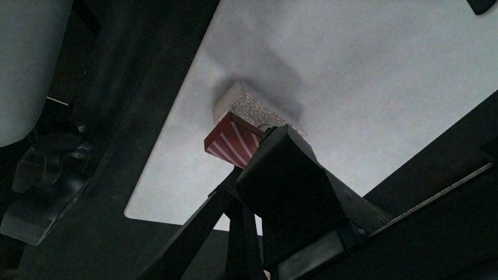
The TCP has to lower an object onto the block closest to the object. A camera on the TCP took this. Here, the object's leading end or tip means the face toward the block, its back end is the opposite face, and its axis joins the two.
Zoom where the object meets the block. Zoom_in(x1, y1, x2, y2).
zoom_in(150, 60, 330, 240)
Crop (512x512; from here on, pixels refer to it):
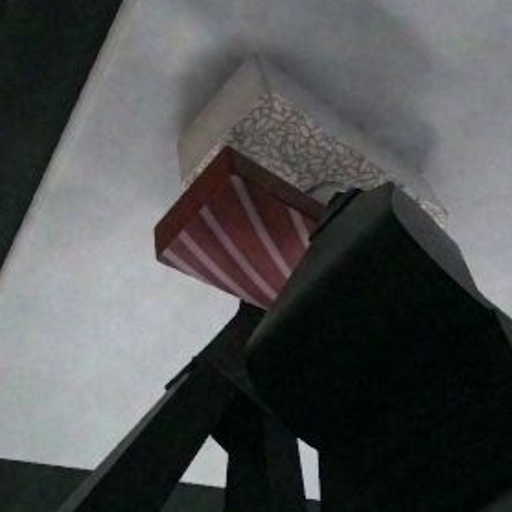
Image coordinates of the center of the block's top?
(326, 208)
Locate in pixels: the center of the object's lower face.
(322, 261)
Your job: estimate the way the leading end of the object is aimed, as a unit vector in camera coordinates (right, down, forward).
[-0.21, -0.64, 0.74]
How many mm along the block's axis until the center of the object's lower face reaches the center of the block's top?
25.9 mm
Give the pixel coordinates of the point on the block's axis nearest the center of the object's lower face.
(353, 274)
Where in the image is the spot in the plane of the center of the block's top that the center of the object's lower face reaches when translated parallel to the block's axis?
(298, 195)
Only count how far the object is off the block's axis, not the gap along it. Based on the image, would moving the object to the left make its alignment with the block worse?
Yes
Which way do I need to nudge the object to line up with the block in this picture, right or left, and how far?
Right, 5.6 mm
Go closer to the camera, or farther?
Farther.
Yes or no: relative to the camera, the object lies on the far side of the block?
No
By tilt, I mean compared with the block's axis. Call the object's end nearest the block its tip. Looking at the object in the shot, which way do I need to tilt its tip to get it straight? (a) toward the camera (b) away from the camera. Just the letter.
b
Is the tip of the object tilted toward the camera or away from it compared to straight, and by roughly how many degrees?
Toward the camera, 2°
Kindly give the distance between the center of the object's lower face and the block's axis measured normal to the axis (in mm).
9.6 mm
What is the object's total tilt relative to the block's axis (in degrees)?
2°
